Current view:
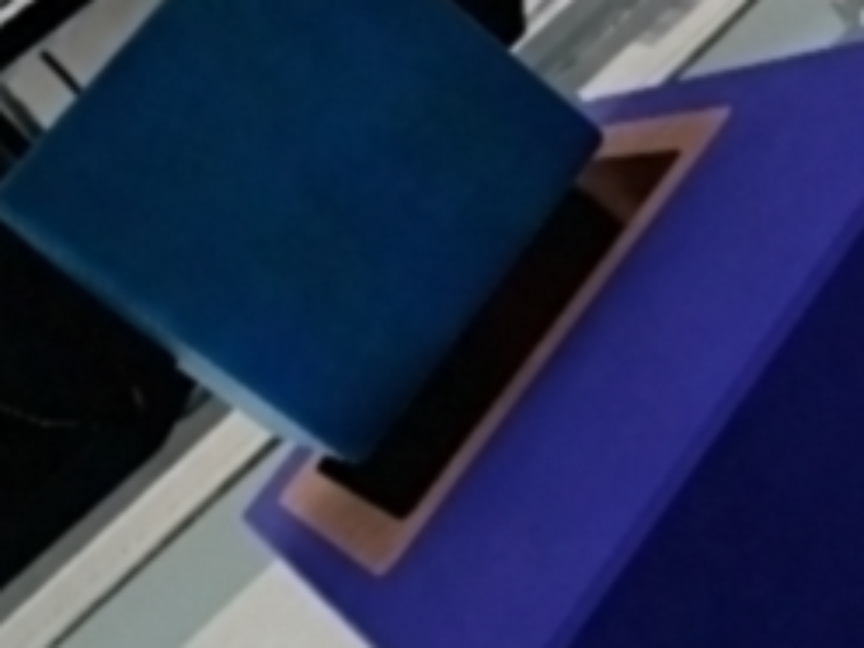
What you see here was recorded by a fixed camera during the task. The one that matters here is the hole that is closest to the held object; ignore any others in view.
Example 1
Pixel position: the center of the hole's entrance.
(486, 320)
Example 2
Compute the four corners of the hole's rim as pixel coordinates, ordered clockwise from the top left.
(550, 163), (687, 146), (402, 526), (313, 468)
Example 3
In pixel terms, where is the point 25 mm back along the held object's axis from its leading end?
(169, 88)
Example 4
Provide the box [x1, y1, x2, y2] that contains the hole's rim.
[313, 146, 687, 526]
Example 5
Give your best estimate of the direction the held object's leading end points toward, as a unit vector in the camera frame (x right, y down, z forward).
[0.71, 0.62, 0.34]
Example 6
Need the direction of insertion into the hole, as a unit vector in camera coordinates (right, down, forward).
[0.71, 0.62, 0.33]
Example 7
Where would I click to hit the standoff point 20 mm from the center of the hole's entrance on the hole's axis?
(284, 161)
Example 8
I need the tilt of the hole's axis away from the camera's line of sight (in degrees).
77 degrees
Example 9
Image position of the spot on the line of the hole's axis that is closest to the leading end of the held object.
(439, 283)
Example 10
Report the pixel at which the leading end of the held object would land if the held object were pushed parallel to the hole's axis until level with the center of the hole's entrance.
(483, 333)
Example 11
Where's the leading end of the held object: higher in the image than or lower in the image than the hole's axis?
lower
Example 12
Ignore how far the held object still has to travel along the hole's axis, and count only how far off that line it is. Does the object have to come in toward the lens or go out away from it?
out
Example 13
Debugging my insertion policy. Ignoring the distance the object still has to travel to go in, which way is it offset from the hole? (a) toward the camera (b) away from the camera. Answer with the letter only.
a
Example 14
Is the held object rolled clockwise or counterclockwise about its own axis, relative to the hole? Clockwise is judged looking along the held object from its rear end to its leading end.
counterclockwise
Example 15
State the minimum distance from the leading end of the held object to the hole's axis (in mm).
2 mm
